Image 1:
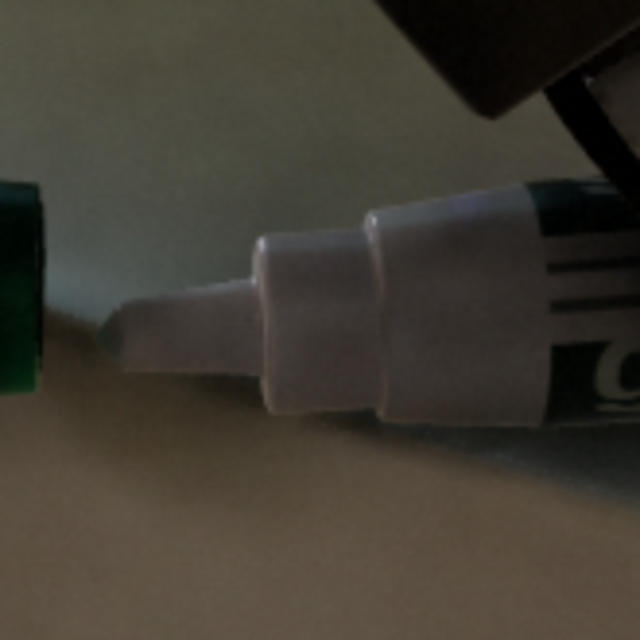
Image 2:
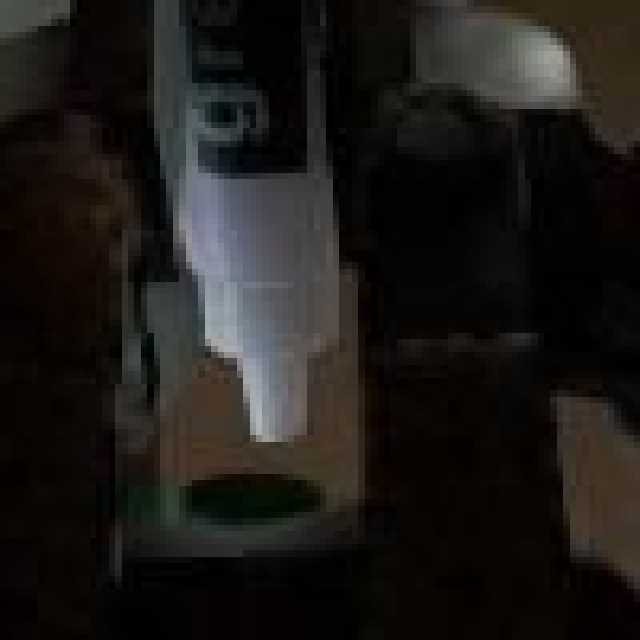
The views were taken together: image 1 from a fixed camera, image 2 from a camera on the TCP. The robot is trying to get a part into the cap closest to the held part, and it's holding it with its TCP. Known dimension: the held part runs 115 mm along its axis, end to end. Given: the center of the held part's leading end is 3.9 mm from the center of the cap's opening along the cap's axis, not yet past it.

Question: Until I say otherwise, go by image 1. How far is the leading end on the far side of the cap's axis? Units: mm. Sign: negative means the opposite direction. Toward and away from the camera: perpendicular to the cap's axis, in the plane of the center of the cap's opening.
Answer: -1.0
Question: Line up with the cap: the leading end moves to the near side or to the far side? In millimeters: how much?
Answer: 1.0 mm to the far side
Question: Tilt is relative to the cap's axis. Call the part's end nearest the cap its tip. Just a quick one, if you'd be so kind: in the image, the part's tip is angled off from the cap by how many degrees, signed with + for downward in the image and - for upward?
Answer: +5°
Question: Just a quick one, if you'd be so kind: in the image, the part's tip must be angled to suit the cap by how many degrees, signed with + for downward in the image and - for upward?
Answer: -5°
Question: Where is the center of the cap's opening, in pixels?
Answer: (40, 289)
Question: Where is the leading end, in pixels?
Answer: (93, 338)
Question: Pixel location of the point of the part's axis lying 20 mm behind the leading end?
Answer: (372, 317)
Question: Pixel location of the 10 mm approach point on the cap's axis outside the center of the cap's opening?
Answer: (179, 290)
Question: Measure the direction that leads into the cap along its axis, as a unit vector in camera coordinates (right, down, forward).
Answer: [-1.00, -0.02, 0.07]
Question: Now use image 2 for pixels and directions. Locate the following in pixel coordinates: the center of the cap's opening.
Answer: (252, 495)
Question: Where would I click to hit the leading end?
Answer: (279, 450)
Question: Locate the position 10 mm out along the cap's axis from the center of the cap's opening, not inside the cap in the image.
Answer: (253, 401)
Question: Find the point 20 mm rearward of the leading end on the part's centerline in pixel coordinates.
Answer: (268, 261)
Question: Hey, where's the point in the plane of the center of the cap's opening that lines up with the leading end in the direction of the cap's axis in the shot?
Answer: (278, 486)
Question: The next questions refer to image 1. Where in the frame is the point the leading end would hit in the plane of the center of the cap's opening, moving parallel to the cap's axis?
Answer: (38, 337)
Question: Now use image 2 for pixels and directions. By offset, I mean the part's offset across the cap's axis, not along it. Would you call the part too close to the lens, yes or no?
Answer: No
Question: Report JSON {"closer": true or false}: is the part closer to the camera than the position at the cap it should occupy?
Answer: {"closer": false}
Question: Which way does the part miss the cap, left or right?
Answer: right
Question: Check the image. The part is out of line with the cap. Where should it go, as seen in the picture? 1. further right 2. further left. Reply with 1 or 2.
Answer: 2
